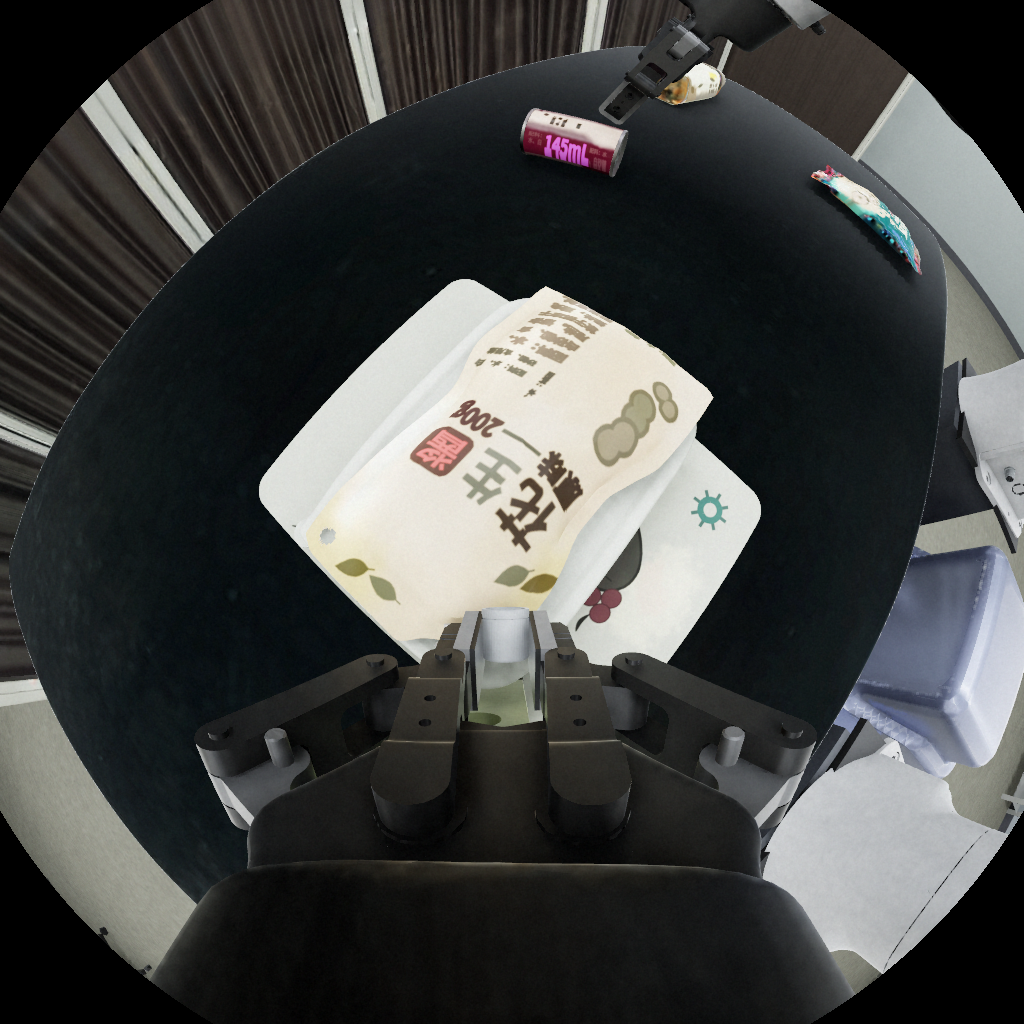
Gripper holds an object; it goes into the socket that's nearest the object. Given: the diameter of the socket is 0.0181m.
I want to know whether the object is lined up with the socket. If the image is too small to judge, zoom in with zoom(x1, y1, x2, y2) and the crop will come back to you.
zoom(410, 580, 600, 770)
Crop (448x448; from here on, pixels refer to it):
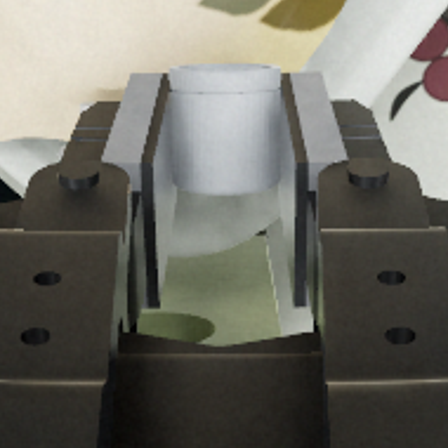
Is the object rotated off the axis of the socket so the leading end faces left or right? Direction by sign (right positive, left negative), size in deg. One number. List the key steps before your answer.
Leading end at (226, 186)
10 mm back along its center line: (225, 123)
If it were straight, that would be at (225, 123)
The difference has a component of 0.0 px left
At about 6.44 px/mm, that's 0.0 / 6.44 = 0.0 mm
Its back end leans asin(0.0 / 10) = 0° that way
So: 0
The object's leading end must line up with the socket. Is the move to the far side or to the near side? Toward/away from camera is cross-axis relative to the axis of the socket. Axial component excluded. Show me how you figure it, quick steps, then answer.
Leading end at (226, 186), socket at (160, 328)
Gap along the axis ≈ 25.2 mm
Pushed straight in, it lands at (228, 335)
Its miss has a component of 7.9 px to the near side
Scale that way ≈ 1.96 px/mm
Offset = 7.9 / 1.96 = 4.0 mm
So: far side
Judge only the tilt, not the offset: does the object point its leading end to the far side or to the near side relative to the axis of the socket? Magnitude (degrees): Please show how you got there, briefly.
If it were straight, the object would be seen about 79° from end-on
It's seen about 79° from end-on
Its back end leans 79 - 79 = 0°
So: 0°
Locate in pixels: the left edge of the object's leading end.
(171, 186)
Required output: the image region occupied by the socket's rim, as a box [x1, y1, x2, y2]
[104, 312, 215, 347]
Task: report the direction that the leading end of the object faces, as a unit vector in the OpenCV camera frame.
[0.01, 0.99, -0.16]
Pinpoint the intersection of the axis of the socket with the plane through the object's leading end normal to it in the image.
(156, 182)
